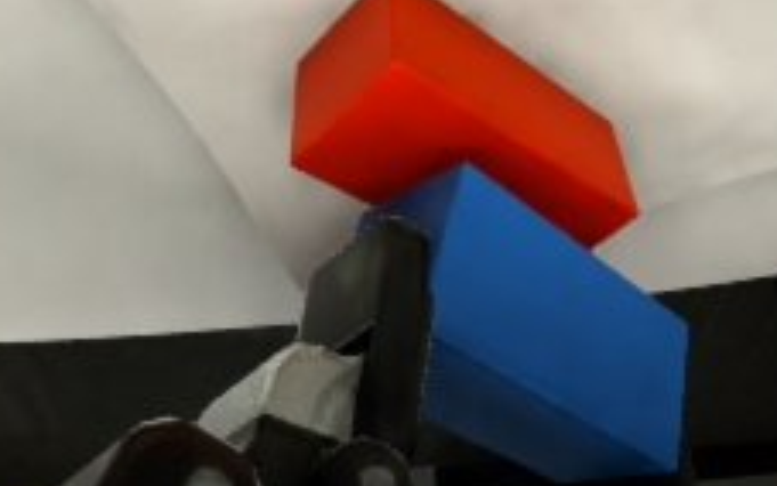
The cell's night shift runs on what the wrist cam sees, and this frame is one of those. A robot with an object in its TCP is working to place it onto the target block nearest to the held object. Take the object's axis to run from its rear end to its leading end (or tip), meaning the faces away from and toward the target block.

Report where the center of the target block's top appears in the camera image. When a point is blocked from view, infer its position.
[479, 194]
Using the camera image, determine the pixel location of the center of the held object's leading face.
[533, 269]
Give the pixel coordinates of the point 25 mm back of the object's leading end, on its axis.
[506, 398]
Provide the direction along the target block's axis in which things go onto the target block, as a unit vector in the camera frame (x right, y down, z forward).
[-0.16, -0.74, 0.65]
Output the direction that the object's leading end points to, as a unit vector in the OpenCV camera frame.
[0.16, -0.81, 0.57]
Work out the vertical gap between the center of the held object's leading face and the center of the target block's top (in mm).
8.1 mm
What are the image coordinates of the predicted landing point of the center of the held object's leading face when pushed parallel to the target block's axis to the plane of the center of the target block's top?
[527, 235]
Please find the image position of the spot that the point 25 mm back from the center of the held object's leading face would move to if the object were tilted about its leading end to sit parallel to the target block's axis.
[555, 392]
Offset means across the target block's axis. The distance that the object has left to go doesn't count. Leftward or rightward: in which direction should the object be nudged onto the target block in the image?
Leftward
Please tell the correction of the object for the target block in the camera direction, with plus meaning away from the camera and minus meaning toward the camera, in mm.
-13.6 mm
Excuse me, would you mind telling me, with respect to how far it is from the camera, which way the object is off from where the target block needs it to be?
Too far from the camera
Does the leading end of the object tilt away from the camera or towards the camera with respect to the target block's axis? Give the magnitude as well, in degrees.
towards, 5°
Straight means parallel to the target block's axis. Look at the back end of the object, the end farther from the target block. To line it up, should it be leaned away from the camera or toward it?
Toward it
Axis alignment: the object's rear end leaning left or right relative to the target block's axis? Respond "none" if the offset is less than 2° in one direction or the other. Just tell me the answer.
left
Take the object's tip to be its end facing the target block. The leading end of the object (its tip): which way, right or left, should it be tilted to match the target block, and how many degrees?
Left, 19°
